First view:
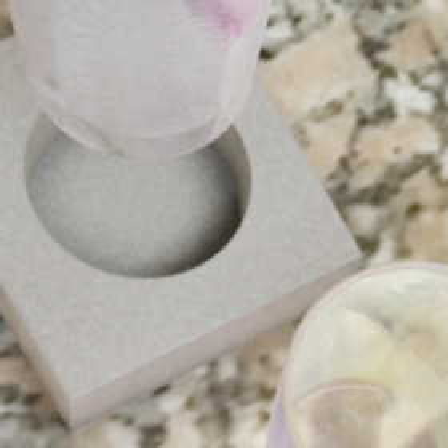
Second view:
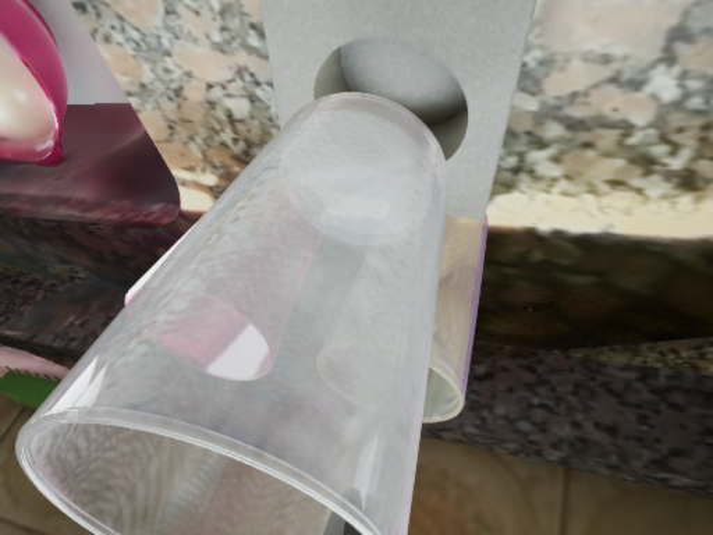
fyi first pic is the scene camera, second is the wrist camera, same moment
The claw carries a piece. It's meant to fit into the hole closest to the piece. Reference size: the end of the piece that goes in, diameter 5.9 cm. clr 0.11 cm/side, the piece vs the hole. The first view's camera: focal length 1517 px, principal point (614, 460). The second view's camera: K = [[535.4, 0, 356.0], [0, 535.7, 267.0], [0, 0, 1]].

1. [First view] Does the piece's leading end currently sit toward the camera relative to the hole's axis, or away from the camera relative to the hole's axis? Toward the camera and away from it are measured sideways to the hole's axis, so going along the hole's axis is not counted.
away
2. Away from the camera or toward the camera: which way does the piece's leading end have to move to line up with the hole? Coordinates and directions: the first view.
toward
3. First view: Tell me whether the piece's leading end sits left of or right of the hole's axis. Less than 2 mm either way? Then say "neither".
left
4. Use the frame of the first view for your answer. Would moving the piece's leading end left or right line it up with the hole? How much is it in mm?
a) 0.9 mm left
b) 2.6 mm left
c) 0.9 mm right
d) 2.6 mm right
d
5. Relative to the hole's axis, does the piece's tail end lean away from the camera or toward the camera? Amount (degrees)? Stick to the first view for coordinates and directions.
10° away
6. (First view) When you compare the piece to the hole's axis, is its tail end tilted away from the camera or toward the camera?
away
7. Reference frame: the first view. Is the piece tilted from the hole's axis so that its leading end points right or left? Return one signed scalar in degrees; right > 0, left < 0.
2
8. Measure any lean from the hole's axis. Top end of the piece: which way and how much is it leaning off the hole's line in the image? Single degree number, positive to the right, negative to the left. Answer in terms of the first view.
-2°
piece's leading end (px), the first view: (139, 67)
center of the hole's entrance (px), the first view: (140, 173)
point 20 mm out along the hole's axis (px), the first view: (142, 147)
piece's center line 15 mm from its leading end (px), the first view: (139, 33)
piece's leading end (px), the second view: (362, 172)
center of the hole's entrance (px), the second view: (388, 112)
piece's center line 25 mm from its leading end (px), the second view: (341, 219)
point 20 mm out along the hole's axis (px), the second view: (373, 145)
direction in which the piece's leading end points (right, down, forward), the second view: [0.24, -0.66, 0.71]
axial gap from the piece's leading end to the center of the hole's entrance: 46.4 mm
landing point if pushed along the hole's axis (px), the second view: (399, 90)
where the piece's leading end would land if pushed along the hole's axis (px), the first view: (133, 134)
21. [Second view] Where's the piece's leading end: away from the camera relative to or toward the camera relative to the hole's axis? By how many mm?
11.3 mm toward
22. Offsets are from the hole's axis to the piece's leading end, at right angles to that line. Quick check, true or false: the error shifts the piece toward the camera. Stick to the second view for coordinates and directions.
True
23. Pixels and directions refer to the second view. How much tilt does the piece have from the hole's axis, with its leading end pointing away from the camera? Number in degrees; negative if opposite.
10
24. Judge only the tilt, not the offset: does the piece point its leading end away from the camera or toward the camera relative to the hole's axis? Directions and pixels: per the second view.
away
